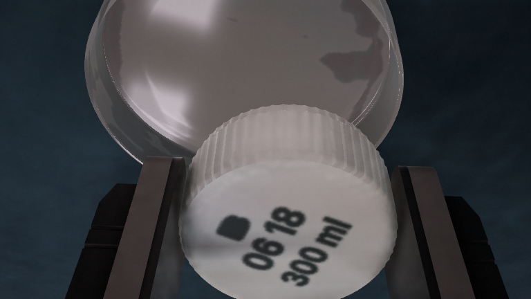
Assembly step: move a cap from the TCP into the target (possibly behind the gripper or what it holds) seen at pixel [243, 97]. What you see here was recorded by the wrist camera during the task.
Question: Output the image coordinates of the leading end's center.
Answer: (286, 182)
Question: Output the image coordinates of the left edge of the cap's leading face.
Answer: (192, 177)
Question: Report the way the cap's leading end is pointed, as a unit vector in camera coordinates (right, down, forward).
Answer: [0.03, -0.61, 0.79]
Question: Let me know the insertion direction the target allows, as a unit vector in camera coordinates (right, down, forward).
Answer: [0.04, -0.71, 0.71]
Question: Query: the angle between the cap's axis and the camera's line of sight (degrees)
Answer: 41°
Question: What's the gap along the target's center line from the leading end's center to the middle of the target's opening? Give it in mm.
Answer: 5.1 mm
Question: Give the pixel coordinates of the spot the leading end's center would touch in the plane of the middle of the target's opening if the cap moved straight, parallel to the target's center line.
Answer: (287, 164)
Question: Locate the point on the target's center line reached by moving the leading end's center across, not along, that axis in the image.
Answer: (242, 114)
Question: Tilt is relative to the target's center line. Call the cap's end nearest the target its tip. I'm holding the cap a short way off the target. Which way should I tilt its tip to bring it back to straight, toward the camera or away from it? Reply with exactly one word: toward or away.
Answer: toward
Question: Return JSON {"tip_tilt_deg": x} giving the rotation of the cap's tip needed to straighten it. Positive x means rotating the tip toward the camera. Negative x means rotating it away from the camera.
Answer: {"tip_tilt_deg": 7}
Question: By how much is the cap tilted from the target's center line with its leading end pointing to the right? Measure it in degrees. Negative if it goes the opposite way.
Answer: 0
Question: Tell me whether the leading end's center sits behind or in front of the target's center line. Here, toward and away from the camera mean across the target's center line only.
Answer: behind
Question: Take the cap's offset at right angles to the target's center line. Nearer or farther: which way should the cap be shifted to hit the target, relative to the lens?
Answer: Nearer
